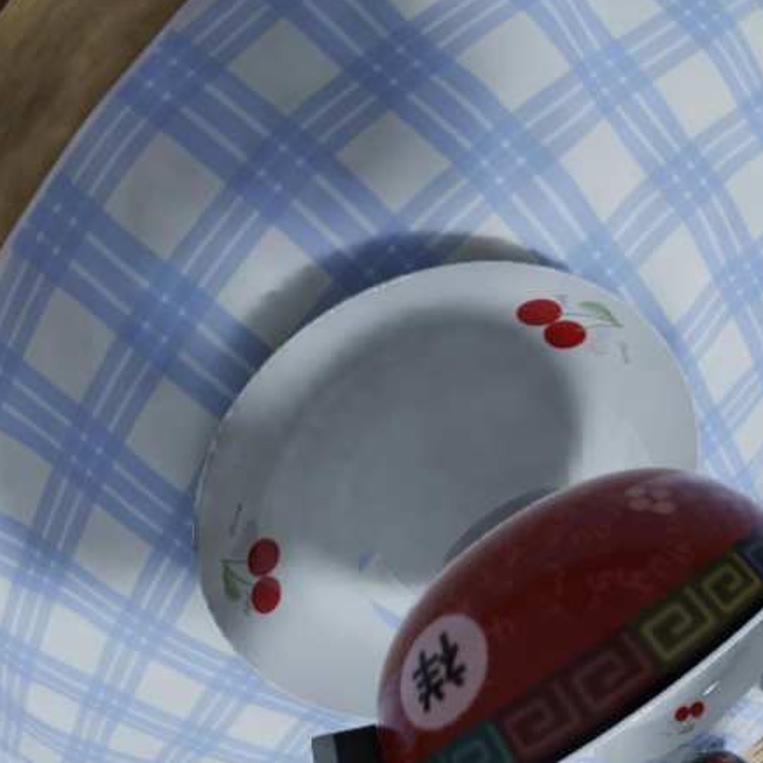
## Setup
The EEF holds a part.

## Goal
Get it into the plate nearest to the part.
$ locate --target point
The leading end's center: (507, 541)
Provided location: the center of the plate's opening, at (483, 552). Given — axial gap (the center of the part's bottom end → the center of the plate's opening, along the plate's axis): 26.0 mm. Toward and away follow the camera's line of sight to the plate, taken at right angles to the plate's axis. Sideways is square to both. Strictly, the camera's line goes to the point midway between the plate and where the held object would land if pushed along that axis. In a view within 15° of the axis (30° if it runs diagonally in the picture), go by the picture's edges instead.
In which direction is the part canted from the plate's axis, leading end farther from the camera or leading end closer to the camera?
closer
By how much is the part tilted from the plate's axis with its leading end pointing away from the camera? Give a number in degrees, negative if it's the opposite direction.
-25
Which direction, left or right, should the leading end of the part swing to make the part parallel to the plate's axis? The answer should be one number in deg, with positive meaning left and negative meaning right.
-1
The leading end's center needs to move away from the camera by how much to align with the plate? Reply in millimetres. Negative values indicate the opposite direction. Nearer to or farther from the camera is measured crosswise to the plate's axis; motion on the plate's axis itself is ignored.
23.2
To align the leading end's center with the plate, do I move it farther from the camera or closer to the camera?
farther
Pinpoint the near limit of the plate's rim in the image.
(329, 316)
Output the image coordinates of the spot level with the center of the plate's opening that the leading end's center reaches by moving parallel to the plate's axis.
(475, 494)
